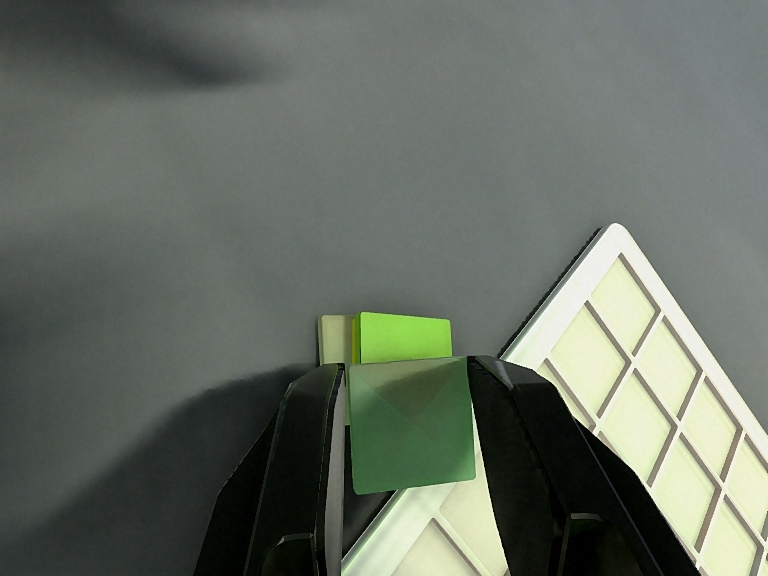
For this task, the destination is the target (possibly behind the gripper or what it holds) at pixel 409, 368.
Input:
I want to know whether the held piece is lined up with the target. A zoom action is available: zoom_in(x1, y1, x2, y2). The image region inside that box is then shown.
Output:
zoom_in(210, 206, 580, 576)
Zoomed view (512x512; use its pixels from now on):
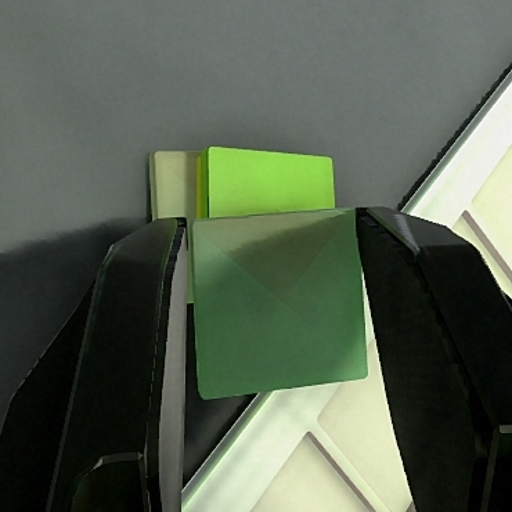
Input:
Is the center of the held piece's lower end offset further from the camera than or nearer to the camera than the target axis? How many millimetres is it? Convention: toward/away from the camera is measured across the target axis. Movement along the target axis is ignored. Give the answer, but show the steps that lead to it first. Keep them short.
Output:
Leading end at [276, 297], target at [276, 225]
Gap along the axis ≈ 8.8 mm
Pushed straight on, it lands at [249, 297]
Its miss has a component of 34.9 px nearer to the camera
Scale that way ≈ 4.95 px/mm
Offset = 34.9 / 4.95 = 7.1 mm
Answer: nearer, 7.1 mm
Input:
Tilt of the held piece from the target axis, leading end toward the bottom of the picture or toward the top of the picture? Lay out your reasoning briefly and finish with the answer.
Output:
Leading end at [276, 297]
10 mm back along its center line: [293, 311]
If it were straight, that would be at [312, 296]
The difference has a component of 12.6 px toward the bottom of the picture
At about 7.15 px/mm, that's 12.6 / 7.15 = 1.8 mm
Its back end leans asin(1.8 / 10) = 10° that way, so its leading end points toward the top of the picture
Answer: up
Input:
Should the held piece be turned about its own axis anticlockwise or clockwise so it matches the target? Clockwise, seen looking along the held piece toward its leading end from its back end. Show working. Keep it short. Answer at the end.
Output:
Across its leading end, its midline runs from [271, 212] to [281, 382]
Matched to the target, that would run from [280, 212] to [272, 383]
So it's rolled about 6° anticlockwise
Answer: clockwise
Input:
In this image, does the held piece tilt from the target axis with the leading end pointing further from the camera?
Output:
yes
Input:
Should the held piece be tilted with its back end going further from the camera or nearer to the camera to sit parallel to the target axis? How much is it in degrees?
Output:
further, 19°
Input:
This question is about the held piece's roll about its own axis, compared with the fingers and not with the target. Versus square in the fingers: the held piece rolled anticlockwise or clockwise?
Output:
anticlockwise
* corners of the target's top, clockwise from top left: [207, 144], [333, 156], [341, 301], [209, 305]
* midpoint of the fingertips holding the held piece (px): [274, 230]
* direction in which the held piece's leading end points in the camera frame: [-0.20, 0.05, 0.98]
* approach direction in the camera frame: [-0.48, 0.24, 0.84]
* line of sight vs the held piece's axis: 18°
